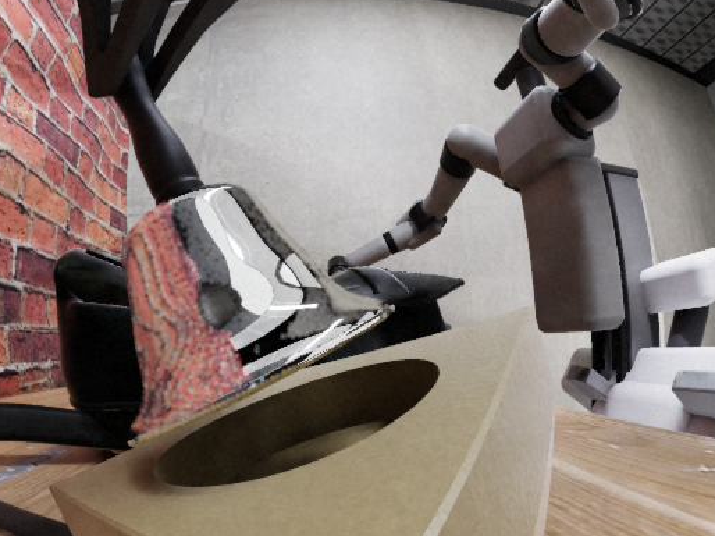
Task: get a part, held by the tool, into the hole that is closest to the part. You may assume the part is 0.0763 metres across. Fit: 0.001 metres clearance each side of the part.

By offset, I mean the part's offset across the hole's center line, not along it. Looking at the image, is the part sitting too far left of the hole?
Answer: Yes
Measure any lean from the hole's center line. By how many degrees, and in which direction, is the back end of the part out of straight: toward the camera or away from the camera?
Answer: 5°, away from the camera
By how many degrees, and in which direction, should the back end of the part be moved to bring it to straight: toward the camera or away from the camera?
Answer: 5°, toward the camera
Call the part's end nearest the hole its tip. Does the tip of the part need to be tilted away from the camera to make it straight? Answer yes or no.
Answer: yes
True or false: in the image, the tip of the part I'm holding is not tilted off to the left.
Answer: True
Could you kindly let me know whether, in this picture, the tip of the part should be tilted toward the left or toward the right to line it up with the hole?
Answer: The tip should be tilted toward the left.
